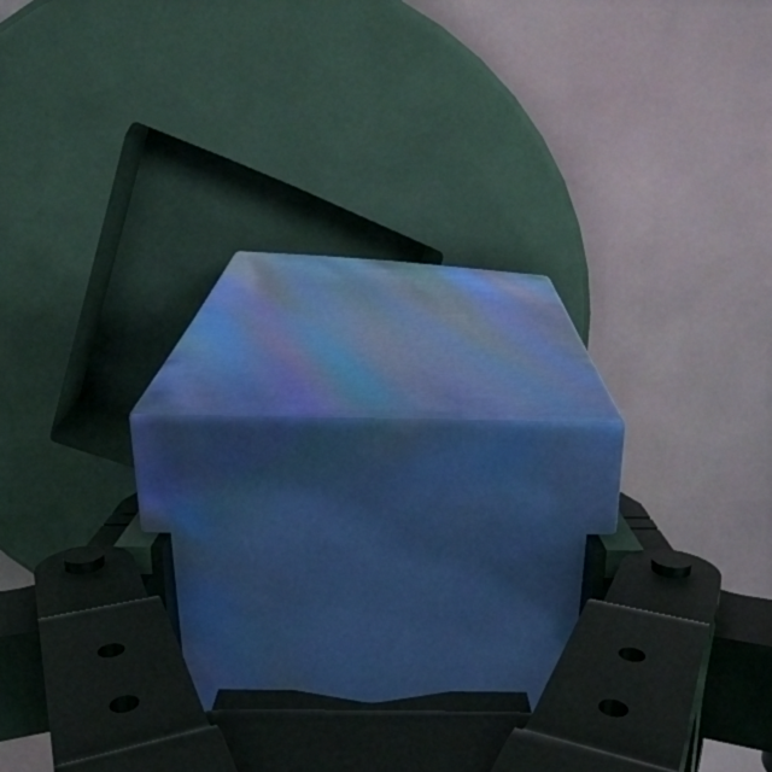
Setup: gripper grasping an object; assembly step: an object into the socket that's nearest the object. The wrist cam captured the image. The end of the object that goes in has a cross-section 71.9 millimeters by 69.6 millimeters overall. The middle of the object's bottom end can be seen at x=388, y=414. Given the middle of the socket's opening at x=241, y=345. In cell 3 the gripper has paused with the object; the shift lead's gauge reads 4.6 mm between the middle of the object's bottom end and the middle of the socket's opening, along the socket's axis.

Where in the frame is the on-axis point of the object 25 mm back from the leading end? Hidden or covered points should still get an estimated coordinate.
x=387, y=462

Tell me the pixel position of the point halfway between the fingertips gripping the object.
x=381, y=520

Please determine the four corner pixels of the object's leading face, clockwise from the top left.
x=234, y=249, x=559, y=267, x=522, y=557, x=237, y=543

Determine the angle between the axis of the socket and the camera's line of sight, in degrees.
19

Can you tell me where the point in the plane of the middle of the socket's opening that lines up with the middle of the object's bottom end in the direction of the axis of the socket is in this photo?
x=387, y=406

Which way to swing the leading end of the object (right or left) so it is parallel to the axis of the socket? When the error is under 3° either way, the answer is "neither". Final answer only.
Left

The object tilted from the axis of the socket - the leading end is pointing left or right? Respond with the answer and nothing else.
Right

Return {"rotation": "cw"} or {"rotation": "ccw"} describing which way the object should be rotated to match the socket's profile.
{"rotation": "cw"}

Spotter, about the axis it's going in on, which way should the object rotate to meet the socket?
Clockwise

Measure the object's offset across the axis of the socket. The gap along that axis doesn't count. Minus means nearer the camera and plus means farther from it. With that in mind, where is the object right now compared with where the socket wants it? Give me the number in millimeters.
+13.6 mm

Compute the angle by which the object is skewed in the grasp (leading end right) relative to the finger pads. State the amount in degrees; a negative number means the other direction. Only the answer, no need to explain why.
0

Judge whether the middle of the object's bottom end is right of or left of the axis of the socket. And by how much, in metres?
0.0335 m right

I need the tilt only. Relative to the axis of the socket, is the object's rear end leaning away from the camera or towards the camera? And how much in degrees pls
1° away
